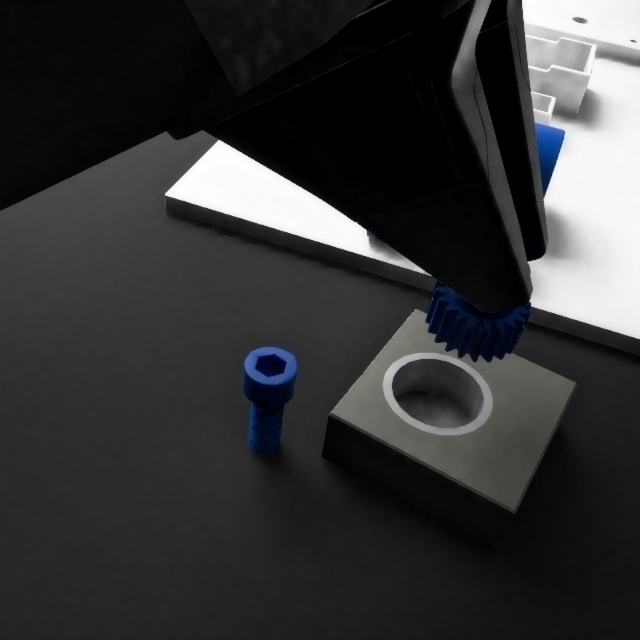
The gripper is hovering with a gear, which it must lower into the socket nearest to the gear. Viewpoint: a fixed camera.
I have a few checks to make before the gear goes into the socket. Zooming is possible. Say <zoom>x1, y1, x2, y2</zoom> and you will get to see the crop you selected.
<zoom>340, 260, 560, 480</zoom>
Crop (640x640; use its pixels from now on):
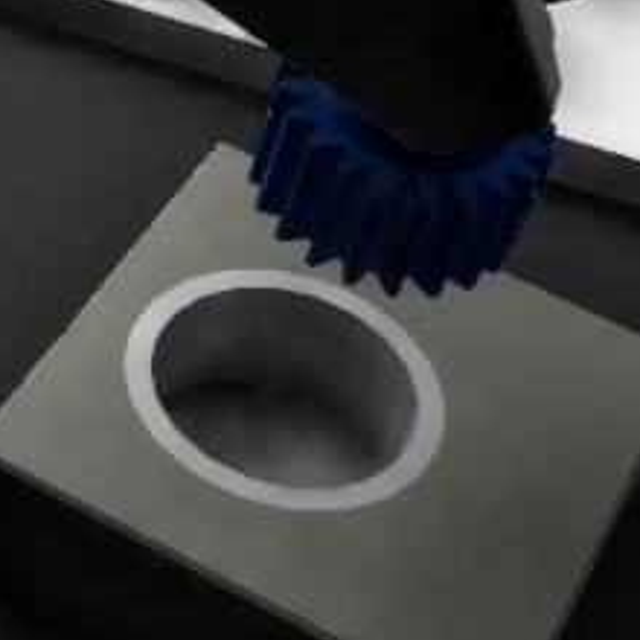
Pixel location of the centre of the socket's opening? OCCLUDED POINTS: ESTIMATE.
(284, 383)
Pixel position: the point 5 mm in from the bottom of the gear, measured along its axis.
(398, 154)
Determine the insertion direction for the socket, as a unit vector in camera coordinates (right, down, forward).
[-0.11, 0.74, 0.67]
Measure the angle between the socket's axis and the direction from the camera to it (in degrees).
44.9
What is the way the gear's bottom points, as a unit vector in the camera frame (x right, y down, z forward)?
[-0.14, 0.72, 0.68]
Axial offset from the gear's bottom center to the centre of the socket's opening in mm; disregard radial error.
19.4 mm
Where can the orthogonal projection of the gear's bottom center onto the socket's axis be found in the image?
(335, 220)
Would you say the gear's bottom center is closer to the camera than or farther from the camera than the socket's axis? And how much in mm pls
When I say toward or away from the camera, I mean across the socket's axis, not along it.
4.3 mm farther
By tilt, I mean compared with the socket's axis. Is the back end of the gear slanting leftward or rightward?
It slants rightward.
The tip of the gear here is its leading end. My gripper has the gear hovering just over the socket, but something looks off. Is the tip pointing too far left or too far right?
Too far left.
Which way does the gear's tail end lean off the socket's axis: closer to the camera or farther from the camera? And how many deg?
0.8 degrees closer
